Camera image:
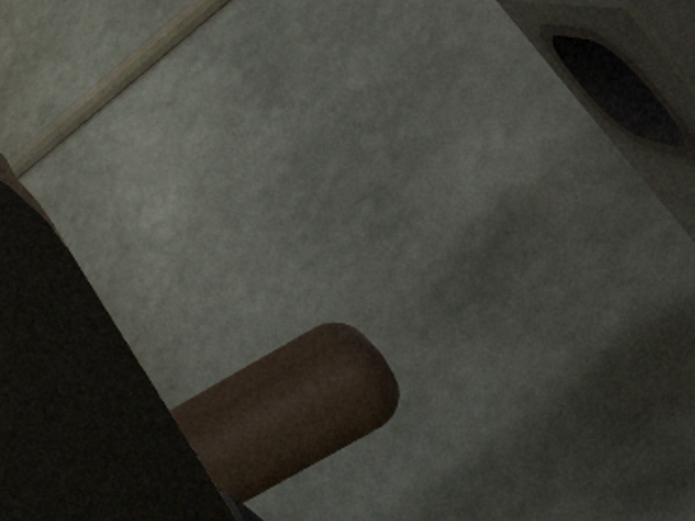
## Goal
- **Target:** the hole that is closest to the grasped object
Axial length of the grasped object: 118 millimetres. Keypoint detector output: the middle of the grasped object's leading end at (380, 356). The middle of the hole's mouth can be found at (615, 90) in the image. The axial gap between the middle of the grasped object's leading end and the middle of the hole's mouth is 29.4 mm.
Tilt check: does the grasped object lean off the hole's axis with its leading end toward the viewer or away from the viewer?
Away
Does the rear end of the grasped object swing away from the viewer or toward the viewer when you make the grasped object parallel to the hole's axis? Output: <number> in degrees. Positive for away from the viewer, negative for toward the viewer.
5
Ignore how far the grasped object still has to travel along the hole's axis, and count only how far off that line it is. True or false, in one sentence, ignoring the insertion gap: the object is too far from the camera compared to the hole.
True, it is too far from the camera.
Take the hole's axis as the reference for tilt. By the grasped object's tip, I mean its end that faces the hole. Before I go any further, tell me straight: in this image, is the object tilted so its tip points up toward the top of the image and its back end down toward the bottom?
No
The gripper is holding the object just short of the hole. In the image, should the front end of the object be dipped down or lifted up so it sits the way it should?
up
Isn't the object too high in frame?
No
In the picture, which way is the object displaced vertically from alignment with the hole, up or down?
Down
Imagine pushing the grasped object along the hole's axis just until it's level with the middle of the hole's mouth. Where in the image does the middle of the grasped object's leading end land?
(623, 162)
